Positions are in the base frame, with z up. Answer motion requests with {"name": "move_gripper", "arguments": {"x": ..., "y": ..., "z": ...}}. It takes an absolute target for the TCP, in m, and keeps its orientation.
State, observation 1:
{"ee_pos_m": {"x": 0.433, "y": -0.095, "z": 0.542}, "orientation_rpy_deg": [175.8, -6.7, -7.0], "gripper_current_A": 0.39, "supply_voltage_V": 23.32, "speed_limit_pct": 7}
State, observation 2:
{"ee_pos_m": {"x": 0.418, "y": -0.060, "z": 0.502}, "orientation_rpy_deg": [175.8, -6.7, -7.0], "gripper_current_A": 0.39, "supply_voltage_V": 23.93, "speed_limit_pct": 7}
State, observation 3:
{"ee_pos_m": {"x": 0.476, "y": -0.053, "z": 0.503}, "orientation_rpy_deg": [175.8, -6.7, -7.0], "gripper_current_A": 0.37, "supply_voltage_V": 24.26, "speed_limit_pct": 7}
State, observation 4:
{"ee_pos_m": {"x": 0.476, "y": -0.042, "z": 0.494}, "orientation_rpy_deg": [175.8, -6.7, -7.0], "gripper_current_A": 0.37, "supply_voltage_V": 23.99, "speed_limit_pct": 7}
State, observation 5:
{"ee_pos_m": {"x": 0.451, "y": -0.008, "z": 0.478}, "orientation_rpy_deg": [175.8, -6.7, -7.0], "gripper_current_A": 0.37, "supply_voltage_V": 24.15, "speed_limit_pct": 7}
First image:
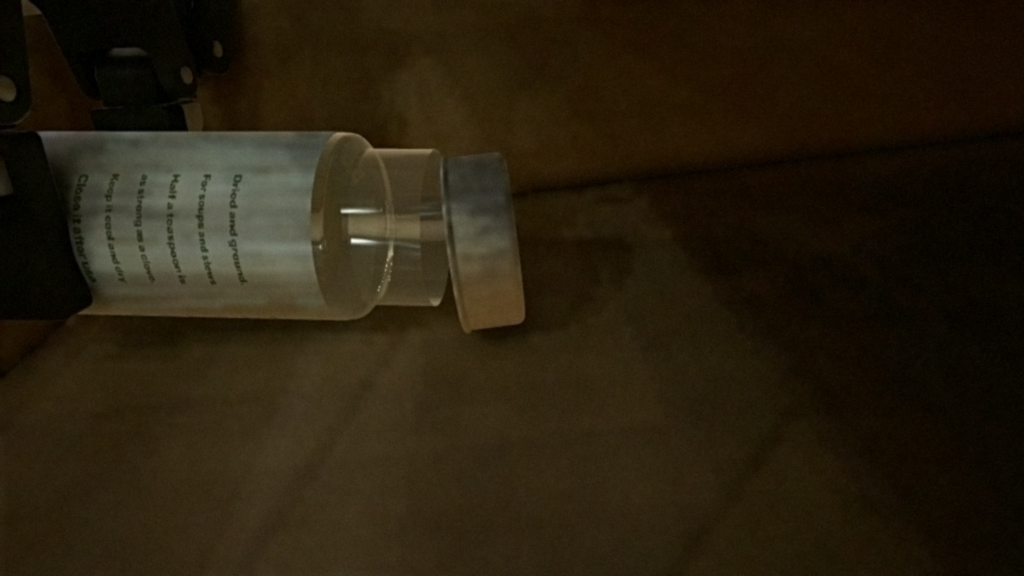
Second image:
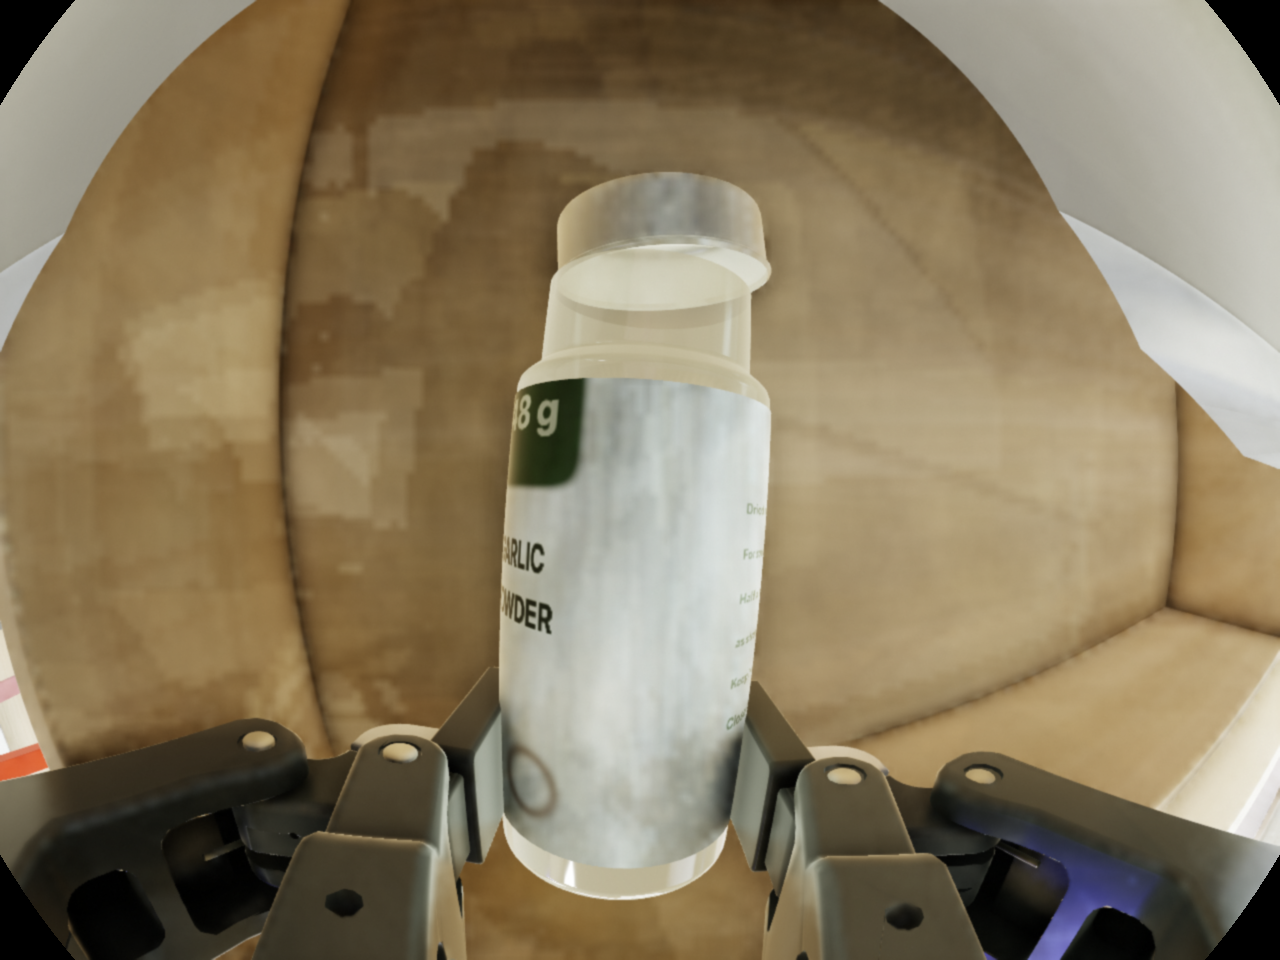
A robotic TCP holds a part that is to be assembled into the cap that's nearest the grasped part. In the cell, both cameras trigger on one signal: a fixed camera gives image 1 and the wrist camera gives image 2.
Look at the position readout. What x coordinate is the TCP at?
0.451 m
